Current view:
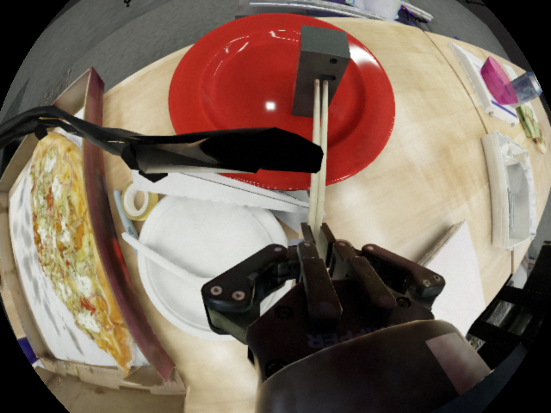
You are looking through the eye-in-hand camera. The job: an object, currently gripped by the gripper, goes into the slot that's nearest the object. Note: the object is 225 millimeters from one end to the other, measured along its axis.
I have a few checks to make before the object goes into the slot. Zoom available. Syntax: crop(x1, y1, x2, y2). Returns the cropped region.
crop(270, 50, 370, 150)
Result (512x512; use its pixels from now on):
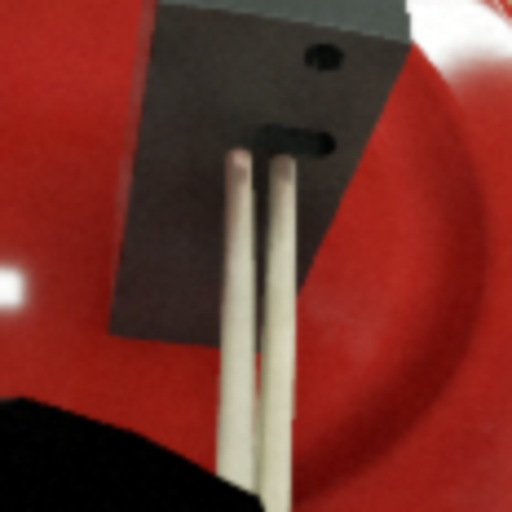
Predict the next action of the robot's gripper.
Swing the object's rear end 2° to the right and 18° nearer to the camera, pivoting on its leading end. Move the object 5.2 mm to the right. Then slide it straight in.
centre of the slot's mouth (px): (294, 140)
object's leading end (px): (260, 154)
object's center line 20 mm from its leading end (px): (259, 274)
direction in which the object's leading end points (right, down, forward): [0.04, -0.97, -0.24]
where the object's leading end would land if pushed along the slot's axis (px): (260, 140)
